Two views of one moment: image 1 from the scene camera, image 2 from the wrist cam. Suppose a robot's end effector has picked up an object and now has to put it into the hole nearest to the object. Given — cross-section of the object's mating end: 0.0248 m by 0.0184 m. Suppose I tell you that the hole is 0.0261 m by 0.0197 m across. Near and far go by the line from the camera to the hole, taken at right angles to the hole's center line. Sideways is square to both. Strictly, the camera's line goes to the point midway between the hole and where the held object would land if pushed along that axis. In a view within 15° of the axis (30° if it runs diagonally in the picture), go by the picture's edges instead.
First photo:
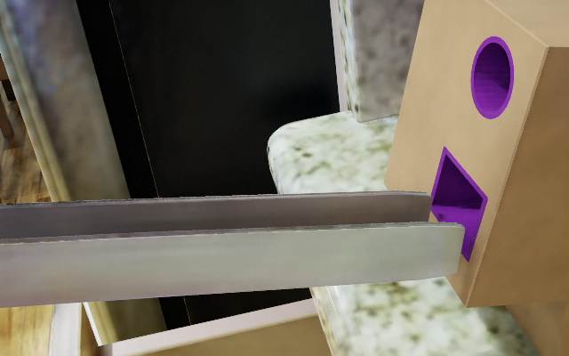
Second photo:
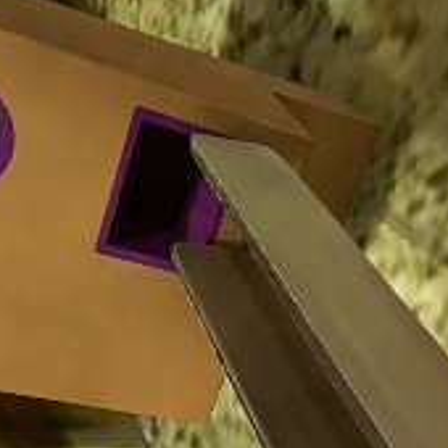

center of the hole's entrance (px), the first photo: (455, 202)
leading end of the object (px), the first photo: (442, 232)
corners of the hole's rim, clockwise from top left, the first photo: (445, 153), (483, 198), (466, 253), (431, 205)
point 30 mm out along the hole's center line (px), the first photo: (365, 205)
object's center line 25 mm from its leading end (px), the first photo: (367, 235)
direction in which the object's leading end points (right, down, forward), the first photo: [0.96, -0.03, 0.28]
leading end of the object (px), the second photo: (219, 199)
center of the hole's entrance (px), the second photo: (171, 197)
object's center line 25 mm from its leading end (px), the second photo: (251, 249)
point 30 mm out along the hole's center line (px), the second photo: (203, 259)
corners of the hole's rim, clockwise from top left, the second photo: (141, 119), (237, 151), (197, 267), (105, 244)
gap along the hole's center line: 4.1 mm
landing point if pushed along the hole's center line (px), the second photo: (215, 192)
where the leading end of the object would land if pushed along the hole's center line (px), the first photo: (454, 231)
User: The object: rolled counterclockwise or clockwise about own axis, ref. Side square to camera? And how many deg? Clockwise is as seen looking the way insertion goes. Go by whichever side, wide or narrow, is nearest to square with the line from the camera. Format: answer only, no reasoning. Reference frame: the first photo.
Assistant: 28° clockwise
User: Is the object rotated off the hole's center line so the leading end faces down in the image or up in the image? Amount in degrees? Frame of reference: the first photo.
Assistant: 0°
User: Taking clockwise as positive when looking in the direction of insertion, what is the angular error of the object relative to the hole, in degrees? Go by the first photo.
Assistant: -8°
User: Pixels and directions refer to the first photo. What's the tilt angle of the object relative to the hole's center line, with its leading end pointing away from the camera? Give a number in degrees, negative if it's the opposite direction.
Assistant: 0
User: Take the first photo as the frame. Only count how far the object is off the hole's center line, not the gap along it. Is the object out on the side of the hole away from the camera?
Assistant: Yes
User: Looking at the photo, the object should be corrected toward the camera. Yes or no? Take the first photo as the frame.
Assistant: Yes
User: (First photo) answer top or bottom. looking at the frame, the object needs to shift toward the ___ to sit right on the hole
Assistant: top
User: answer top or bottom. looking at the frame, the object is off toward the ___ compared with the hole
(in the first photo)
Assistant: bottom
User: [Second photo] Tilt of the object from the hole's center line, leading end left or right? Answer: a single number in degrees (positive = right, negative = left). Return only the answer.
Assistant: 0
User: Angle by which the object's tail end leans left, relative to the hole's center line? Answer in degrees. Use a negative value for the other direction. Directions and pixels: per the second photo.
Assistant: 0
